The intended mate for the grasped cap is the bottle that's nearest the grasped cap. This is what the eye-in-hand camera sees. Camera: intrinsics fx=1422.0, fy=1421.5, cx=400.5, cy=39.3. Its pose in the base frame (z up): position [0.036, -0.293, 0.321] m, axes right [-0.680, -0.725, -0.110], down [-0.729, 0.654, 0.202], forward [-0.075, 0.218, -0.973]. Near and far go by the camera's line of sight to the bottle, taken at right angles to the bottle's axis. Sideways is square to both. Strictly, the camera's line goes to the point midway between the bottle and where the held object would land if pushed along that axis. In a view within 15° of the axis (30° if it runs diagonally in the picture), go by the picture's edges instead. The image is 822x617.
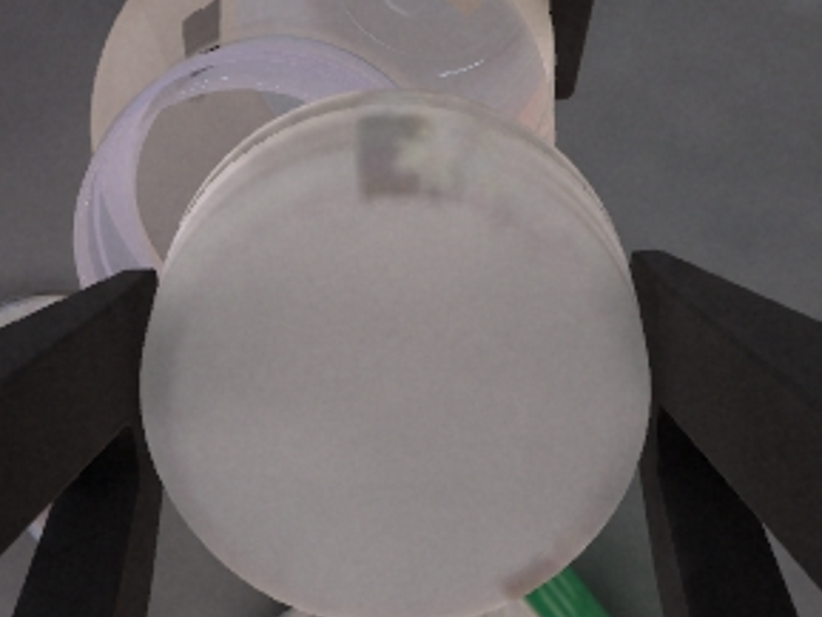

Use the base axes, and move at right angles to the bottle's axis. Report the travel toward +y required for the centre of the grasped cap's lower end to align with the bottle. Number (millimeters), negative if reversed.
+9
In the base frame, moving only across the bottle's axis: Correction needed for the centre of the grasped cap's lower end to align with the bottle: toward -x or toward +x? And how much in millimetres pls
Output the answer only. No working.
+x, 12 mm
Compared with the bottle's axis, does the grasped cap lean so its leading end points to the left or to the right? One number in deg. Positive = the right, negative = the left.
-5.2
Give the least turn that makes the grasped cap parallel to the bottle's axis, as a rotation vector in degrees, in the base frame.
[-5, 4, 0]
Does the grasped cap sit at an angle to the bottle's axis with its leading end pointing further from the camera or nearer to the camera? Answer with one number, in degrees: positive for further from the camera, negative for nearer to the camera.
+2.8
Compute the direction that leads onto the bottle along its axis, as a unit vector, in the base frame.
[0.00, 0.00, -1.00]
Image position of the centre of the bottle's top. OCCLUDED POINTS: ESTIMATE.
[248, 253]
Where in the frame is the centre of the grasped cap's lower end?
[397, 309]
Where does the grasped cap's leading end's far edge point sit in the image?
[308, 503]
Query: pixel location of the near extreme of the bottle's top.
[318, 91]
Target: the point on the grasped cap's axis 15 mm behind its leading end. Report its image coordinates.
[395, 380]
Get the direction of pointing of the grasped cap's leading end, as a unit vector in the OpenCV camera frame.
[0.01, -0.20, 0.98]
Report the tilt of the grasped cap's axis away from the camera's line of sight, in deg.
22.0°
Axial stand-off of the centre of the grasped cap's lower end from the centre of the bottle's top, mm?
6 mm
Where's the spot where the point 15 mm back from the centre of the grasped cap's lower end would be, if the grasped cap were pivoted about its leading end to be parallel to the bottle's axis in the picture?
[375, 381]
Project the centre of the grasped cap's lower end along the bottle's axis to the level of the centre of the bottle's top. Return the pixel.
[403, 285]
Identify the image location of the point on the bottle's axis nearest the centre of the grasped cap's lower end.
[235, 275]
